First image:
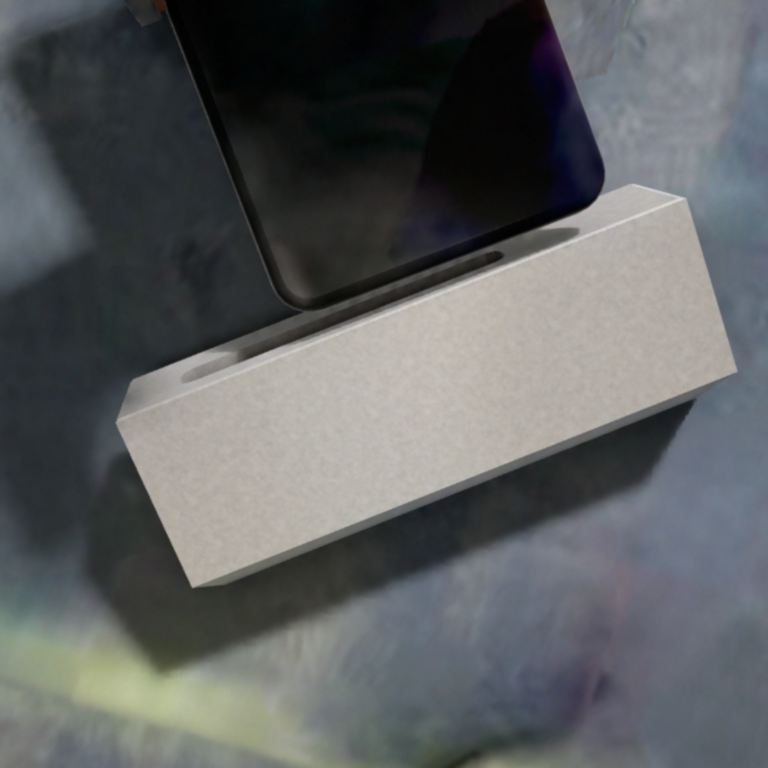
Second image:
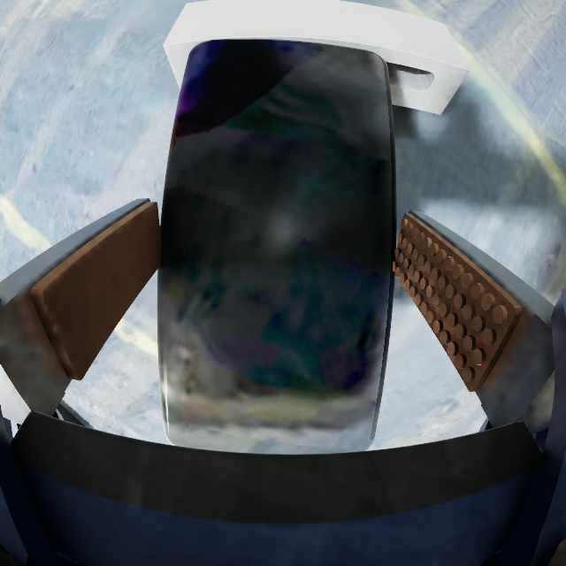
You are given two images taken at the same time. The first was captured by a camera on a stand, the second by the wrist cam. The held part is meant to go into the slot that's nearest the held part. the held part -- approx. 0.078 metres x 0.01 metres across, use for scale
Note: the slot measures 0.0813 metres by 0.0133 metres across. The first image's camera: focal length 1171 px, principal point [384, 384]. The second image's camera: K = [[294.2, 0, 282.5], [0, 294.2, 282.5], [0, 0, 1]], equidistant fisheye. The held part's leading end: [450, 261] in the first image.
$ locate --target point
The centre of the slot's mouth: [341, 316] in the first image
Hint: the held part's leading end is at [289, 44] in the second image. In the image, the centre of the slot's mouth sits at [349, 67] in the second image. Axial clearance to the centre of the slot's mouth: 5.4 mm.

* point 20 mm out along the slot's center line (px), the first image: [310, 236]
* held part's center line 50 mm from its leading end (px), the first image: [370, 47]
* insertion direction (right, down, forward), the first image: [0.35, 0.90, 0.28]
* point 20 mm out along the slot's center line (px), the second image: [354, 95]
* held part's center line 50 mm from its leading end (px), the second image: [283, 150]
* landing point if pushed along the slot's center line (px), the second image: [289, 37]
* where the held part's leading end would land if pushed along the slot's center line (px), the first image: [459, 284]
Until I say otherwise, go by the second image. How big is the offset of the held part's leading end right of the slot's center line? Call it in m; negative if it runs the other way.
-0.0245
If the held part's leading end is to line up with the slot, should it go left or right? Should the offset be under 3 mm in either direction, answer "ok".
right
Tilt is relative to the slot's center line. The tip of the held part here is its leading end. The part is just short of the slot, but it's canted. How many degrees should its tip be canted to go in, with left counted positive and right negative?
+3°
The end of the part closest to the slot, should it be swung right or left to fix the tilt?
It should be swung left.
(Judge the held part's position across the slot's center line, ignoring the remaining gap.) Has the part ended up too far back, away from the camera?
No
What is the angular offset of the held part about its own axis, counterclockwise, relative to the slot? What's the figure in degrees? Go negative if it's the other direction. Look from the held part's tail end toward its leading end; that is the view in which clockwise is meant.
-2
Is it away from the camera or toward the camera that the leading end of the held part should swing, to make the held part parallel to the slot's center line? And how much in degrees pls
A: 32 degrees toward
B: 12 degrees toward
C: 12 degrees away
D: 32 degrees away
C
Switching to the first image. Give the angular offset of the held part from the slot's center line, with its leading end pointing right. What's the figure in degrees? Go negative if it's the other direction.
0
